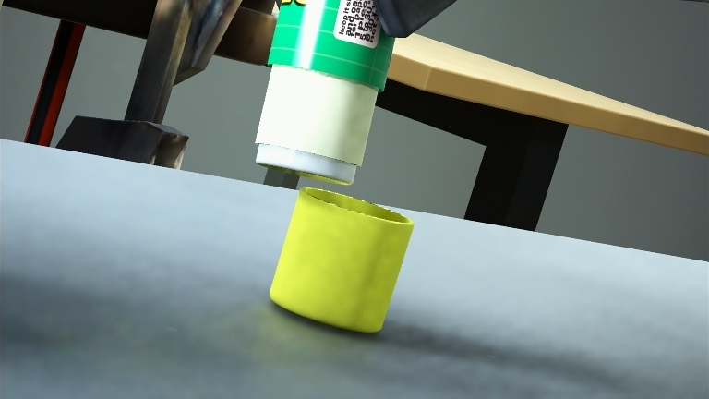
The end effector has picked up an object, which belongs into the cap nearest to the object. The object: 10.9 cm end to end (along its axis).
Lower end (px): (303, 174)
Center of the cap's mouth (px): (357, 205)
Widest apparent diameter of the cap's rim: 107 px
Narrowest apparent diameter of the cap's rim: 12 px
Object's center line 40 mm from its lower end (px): (338, 18)
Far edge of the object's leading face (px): (304, 177)
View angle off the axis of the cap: 84 deg
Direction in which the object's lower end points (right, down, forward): [-0.22, 0.97, -0.04]
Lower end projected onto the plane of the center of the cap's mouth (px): (298, 192)
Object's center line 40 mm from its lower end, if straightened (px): (350, 20)

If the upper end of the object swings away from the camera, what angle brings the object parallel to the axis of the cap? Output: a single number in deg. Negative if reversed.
-9

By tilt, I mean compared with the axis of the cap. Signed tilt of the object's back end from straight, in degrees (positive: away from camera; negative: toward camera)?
+9°

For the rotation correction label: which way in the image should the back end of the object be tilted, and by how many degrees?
Right, 4°

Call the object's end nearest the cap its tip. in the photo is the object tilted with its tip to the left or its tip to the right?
right

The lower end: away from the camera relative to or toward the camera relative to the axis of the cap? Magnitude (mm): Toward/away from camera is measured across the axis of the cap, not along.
Unclear from this view: somewhere between 14.0 mm toward and 4.0 mm toward. I'd look again from closer, or from another side.
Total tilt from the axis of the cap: 10 deg
